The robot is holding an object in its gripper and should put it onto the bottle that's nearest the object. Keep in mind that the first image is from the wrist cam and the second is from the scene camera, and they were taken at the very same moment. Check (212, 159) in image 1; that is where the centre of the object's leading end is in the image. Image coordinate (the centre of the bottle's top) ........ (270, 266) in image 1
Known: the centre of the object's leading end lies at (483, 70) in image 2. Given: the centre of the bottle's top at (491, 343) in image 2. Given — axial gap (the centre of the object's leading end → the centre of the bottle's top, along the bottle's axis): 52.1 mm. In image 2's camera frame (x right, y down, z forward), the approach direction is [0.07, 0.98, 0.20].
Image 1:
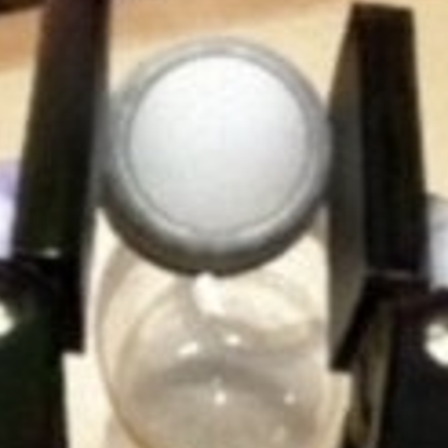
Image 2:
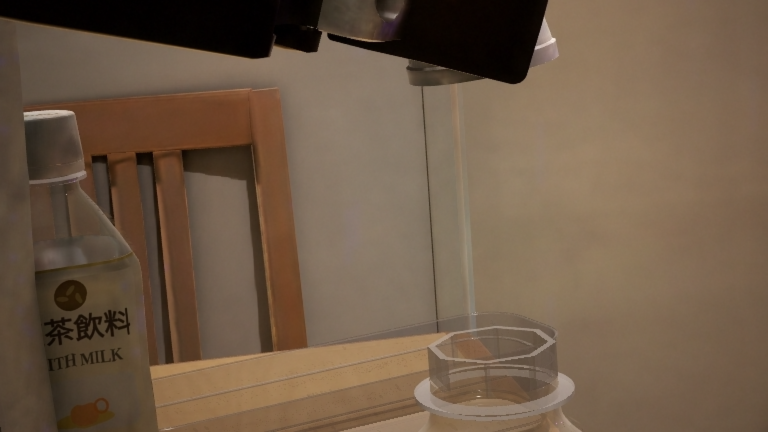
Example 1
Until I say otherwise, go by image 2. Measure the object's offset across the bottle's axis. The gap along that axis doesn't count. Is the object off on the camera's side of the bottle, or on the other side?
the other side
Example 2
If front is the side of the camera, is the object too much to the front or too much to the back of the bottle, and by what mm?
Too much to the back, 11.4 mm.
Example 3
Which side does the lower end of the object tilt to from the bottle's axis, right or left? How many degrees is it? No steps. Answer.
right, 8.4°
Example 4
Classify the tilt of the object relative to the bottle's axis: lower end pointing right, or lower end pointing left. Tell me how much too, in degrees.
right, 8.4°
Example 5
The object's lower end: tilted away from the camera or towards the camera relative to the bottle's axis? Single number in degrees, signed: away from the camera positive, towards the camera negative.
1.3
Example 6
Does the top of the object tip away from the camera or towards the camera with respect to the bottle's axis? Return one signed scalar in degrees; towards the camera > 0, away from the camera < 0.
1.3
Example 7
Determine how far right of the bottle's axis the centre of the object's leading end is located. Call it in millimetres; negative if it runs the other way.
1.6
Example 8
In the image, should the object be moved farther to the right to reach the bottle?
No
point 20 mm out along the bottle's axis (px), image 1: (281, 236)
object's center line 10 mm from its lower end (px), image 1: (217, 145)
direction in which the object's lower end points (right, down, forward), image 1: [-0.07, 0.21, 0.97]
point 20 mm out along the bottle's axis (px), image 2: (485, 243)
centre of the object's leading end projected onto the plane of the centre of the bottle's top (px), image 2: (498, 326)
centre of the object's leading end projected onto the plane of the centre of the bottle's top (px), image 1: (200, 255)
